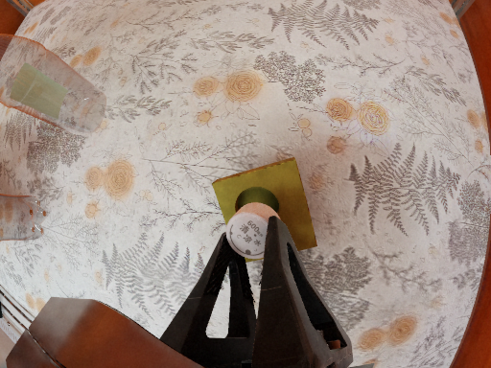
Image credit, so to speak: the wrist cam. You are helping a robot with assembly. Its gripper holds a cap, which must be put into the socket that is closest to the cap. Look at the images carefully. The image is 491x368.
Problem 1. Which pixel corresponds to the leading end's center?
[258, 225]
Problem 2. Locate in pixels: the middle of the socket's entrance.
[256, 208]
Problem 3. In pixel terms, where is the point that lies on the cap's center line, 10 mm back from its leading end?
[252, 233]
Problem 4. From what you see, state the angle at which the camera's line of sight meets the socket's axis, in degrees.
20
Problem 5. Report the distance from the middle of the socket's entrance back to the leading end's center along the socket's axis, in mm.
22.6
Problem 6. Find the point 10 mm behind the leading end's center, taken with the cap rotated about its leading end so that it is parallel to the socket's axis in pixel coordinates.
[256, 232]
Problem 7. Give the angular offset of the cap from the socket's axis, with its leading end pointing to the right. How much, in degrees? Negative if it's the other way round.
12
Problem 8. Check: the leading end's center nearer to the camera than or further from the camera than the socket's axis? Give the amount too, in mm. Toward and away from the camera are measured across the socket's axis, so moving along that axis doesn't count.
2.3 mm further
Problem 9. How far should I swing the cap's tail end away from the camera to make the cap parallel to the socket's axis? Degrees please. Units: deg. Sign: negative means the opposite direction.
-5
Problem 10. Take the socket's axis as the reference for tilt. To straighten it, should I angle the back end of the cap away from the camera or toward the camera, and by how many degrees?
Toward the camera, 5 degrees
